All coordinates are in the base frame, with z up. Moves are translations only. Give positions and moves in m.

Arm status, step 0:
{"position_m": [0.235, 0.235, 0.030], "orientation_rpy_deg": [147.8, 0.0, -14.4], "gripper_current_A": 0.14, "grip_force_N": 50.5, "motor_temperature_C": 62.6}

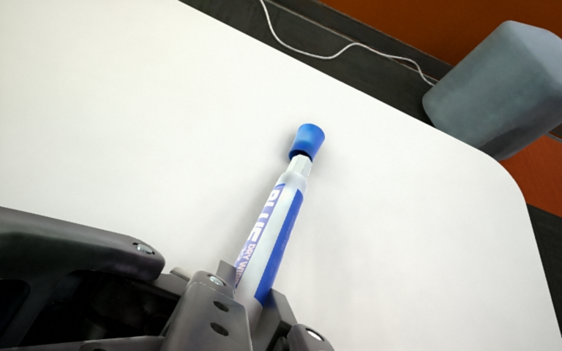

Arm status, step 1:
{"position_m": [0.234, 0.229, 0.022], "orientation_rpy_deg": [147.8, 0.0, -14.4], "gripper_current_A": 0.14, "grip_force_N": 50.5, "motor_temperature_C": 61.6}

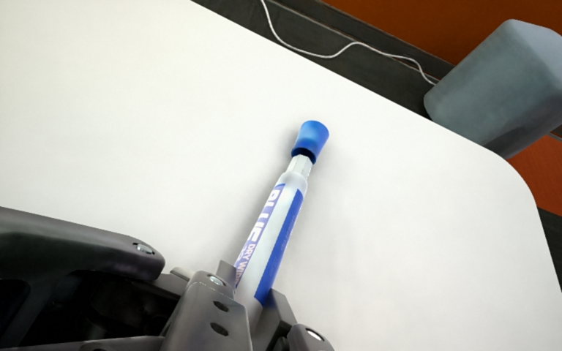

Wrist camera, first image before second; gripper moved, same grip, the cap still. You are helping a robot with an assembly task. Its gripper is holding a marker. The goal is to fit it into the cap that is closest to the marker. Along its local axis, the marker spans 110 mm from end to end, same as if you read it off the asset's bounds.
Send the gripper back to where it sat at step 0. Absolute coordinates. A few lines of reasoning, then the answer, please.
Now at [0.234, 0.229, 0.022]
Move by [0.001, 0.006, 0.008]
x: 0.234 + 0.001 = 0.235
y: 0.229 + 0.006 = 0.235
z: 0.022 + 0.008 = 0.030
Answer: [0.235, 0.235, 0.030]
